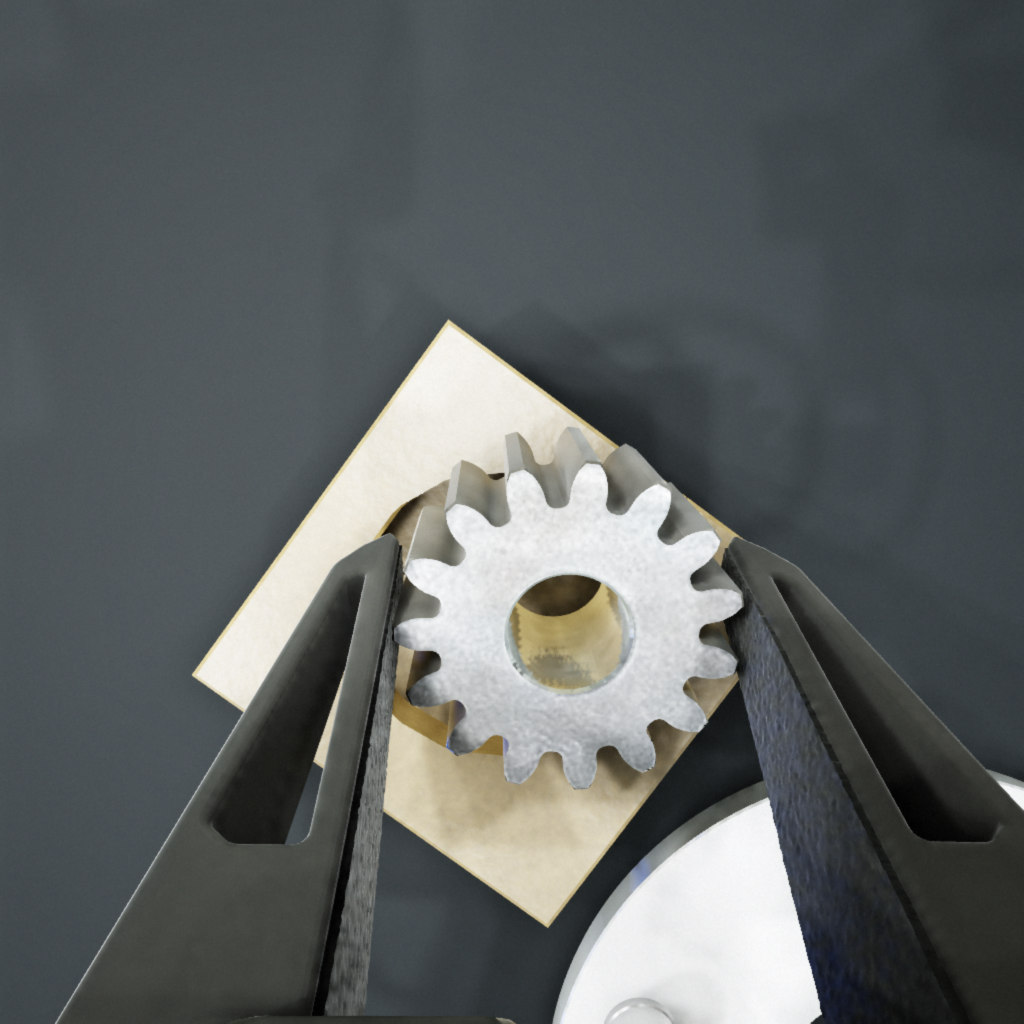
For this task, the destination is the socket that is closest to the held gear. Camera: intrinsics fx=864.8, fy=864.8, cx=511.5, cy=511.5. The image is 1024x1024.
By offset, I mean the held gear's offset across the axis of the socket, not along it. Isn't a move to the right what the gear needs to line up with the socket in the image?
No
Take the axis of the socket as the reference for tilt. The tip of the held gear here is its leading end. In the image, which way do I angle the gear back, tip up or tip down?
Tip down
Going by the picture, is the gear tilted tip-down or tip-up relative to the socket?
tip-up
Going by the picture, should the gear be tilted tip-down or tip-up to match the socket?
tip-down
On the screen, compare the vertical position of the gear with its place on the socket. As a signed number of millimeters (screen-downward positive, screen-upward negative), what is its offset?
-8.3 mm
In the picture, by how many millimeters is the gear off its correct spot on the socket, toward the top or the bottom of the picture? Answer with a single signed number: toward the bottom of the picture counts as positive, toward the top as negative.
-8.3 mm
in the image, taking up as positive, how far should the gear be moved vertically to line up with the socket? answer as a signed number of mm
-8.3 mm
